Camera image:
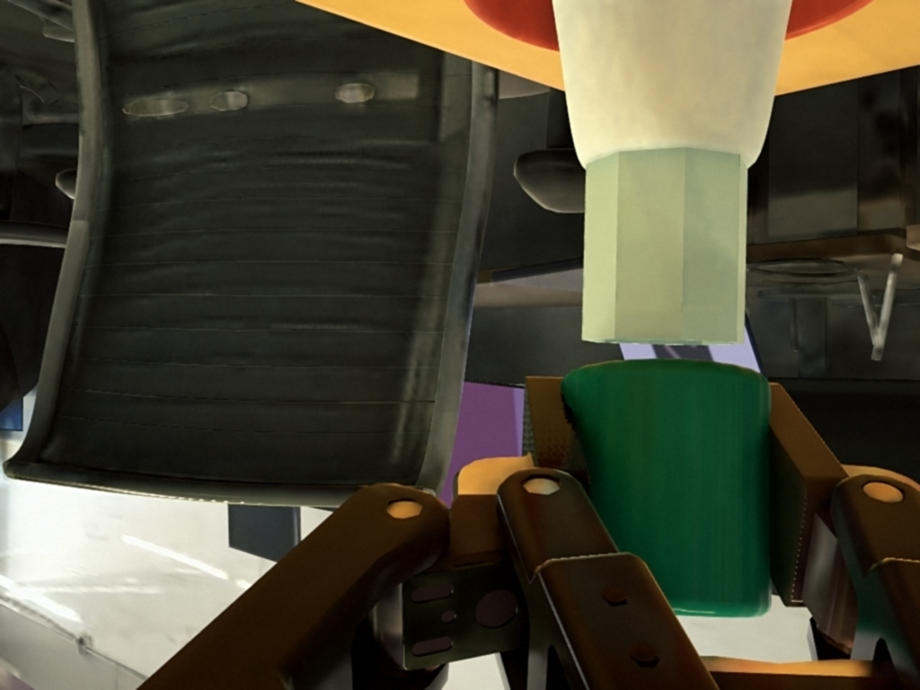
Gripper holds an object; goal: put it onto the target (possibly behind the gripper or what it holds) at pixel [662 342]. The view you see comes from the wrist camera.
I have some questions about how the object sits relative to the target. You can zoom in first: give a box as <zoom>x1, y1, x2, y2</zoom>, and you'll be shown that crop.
<zoom>430, 240, 820, 630</zoom>
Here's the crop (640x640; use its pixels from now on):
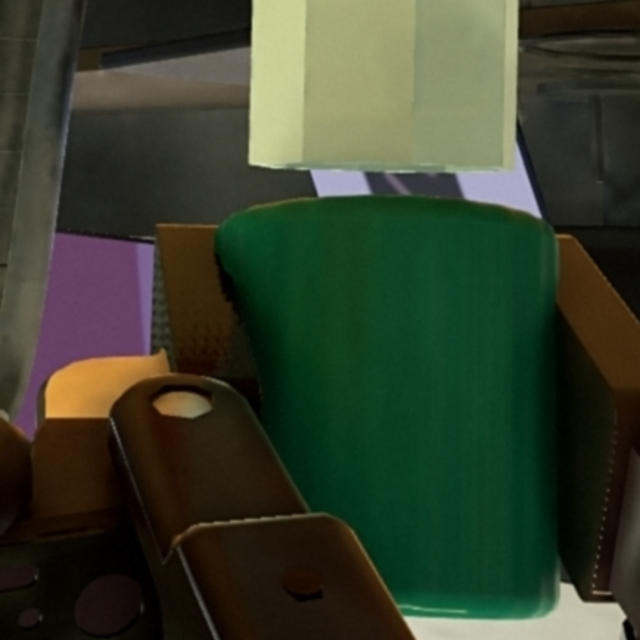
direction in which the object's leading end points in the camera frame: [0.05, -0.97, 0.22]
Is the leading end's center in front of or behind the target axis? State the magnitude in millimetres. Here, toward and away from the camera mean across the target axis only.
Can't tell exactly from this view: somewhere between 17.0 mm in front and 3.0 mm behind. A closer look or another angle would help.
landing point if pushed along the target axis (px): [383, 164]
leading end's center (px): [382, 226]
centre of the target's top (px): [381, 168]
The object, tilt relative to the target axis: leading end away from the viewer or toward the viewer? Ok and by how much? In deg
11 degrees away
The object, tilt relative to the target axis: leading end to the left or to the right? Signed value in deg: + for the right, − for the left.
-1
